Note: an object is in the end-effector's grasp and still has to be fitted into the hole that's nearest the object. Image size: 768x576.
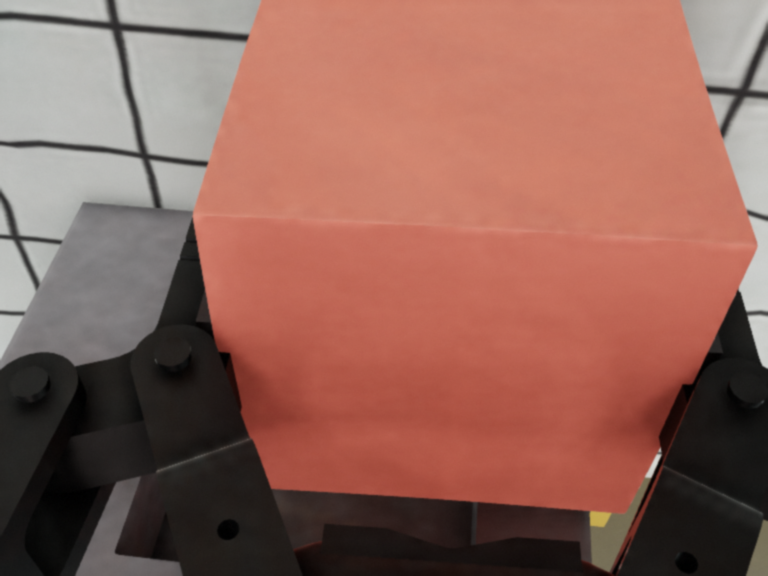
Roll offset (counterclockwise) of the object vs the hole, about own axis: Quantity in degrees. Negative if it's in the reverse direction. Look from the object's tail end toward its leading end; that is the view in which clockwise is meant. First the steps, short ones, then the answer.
Across its leading end, its midline runs from (279, 340) to (607, 360)
Matched to the hole, that would run from (280, 334) to (608, 366)
So it's rolled about 3° counterclockwise
Answer: 3

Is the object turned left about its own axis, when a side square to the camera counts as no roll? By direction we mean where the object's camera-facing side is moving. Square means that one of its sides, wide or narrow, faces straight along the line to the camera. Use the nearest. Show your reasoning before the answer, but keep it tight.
Across its leading end, its midline runs from (279, 340) to (607, 360)
Square to the camera, that would run from (280, 335) to (608, 366)
So it's rolled about 2° right
Answer: no

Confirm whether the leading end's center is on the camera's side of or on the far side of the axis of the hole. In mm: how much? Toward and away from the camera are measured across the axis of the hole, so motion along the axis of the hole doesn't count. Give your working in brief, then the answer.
Leading end at (441, 350), hole at (321, 417)
Gap along the axis ≈ 20.3 mm
Pushed straight in, it lands at (438, 404)
Its miss has a component of 10.8 px away from the camera
Scale that way ≈ 3.75 px/mm
Offset = 10.8 / 3.75 = 2.9 mm
Answer: far side, 2.9 mm

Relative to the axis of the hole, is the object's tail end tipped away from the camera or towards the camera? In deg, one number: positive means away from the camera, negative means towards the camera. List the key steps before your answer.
Leading end at (441, 350)
50 mm back along its center line: (458, 164)
If it were straight, that would be at (454, 168)
The difference has a component of 3.4 px away from the camera
At about 4.02 px/mm, that's 3.4 / 4.02 = 0.8 mm
Its tail end leans asin(0.8 / 50) = 1° that way, so its leading end points towards the camera
Answer: 1

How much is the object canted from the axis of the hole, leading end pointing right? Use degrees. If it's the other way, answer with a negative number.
-1
